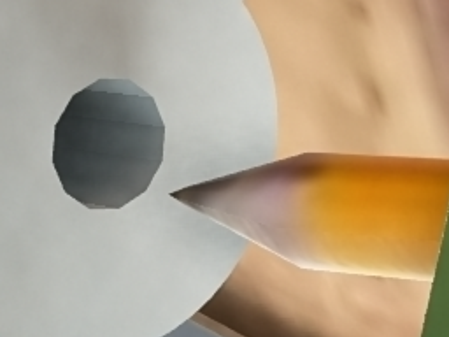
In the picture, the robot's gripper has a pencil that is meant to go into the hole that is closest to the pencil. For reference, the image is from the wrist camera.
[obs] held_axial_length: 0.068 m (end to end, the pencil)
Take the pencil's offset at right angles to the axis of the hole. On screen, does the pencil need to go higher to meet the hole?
Yes
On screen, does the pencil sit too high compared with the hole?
No
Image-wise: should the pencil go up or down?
Up
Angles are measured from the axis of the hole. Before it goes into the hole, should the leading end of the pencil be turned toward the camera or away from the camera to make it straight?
away
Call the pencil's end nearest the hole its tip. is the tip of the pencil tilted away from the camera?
no
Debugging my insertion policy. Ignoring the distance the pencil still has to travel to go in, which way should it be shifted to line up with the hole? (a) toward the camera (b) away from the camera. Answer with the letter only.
a
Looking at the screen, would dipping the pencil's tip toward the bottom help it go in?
No
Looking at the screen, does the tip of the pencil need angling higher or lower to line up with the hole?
Higher
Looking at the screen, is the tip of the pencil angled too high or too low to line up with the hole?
Too low
